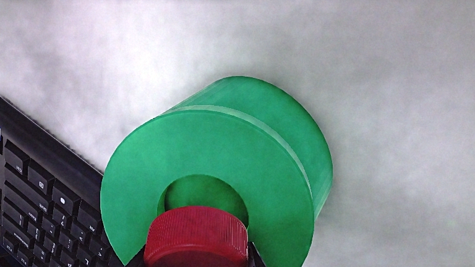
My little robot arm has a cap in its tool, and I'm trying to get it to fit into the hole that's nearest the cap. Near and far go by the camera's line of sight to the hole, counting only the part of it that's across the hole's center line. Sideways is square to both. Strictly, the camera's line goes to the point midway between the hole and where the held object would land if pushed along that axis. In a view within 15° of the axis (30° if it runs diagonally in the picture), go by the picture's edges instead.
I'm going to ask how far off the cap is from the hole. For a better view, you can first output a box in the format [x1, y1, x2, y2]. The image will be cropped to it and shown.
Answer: [80, 87, 260, 267]
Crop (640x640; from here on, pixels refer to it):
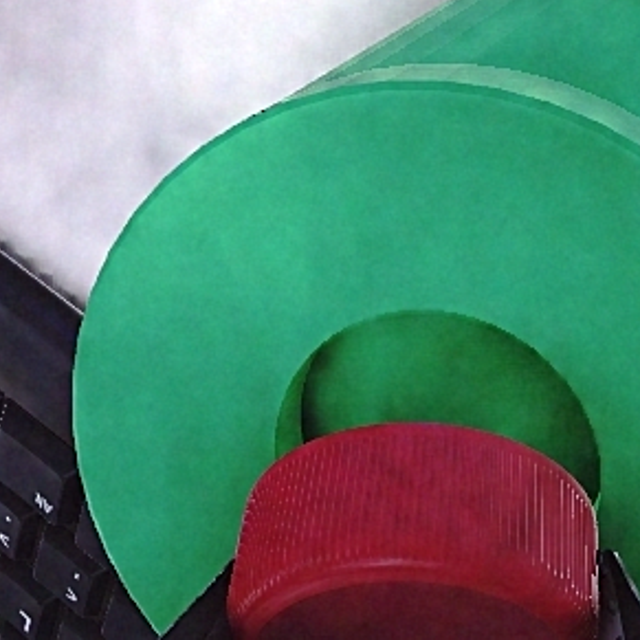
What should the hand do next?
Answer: Tilt the cap's back end 19 degrees to the left and 20 degrees nearer to the camera, pivoting on its leading end. Move the cap 1.7 mm to the left and 2.5 mm further from the camera. Then push it straight in.
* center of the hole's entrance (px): [434, 467]
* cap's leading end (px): [422, 532]
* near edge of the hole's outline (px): [503, 329]
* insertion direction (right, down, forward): [0.15, -0.24, 0.96]
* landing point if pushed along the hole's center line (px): [459, 455]
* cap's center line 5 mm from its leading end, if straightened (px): [406, 564]
